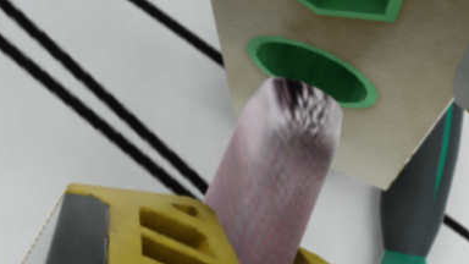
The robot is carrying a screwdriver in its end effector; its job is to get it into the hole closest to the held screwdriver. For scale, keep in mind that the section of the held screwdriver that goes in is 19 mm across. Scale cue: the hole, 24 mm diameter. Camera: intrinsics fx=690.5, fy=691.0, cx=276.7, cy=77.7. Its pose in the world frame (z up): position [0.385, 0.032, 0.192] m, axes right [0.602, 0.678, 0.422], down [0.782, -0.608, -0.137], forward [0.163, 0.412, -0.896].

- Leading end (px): (306, 90)
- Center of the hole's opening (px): (310, 74)
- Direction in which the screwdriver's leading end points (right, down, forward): [0.38, -0.88, 0.29]
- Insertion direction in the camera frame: [0.39, -0.86, 0.32]
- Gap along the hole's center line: 5.2 mm
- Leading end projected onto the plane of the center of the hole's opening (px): (316, 66)
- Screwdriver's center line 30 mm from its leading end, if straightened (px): (242, 237)
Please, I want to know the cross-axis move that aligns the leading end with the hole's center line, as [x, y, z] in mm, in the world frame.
[1.4, 0.6, -4.9]
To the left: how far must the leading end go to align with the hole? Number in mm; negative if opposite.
0.5
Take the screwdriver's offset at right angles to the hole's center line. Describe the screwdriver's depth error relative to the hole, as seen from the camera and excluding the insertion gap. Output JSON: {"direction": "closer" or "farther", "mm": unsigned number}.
{"direction": "closer", "mm": 5.1}
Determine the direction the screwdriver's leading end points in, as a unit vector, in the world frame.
[-0.41, 0.91, 0.02]
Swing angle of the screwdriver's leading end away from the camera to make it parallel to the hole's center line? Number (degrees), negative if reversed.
1.5
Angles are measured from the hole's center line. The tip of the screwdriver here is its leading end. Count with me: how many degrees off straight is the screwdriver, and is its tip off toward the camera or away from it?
1.5 degrees, toward the camera.
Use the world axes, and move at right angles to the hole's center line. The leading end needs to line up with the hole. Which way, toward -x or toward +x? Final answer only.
+x
